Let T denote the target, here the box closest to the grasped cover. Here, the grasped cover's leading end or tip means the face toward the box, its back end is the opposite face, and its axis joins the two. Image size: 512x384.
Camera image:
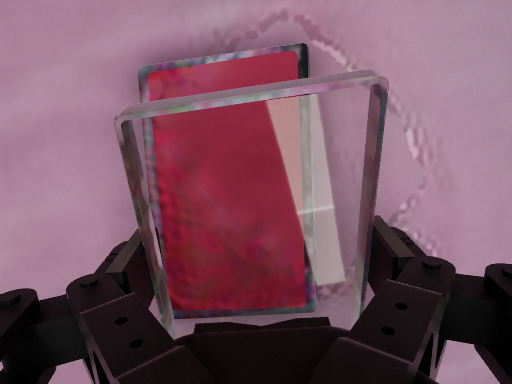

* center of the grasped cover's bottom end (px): (257,249)
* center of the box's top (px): (229,190)
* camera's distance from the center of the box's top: 16.8 cm
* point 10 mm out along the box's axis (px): (227,194)
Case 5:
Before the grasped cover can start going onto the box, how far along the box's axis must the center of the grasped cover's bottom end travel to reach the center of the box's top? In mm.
Hard to tell when looking along the axis: about 17 to 35 mm. A side view would settle it.
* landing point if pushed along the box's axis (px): (257,229)
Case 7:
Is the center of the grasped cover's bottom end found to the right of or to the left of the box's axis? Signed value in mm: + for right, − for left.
12.8
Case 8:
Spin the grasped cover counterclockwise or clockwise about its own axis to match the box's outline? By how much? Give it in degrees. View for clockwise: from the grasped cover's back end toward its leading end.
0.4° clockwise
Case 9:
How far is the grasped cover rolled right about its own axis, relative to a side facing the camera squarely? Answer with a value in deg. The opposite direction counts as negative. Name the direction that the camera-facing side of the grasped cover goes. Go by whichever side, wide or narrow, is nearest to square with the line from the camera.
-1.3
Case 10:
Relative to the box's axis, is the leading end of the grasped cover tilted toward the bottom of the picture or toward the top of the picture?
up
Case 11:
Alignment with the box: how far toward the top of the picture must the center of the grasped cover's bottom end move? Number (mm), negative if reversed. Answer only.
18.1
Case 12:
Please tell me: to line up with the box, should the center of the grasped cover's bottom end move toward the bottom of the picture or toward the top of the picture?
up
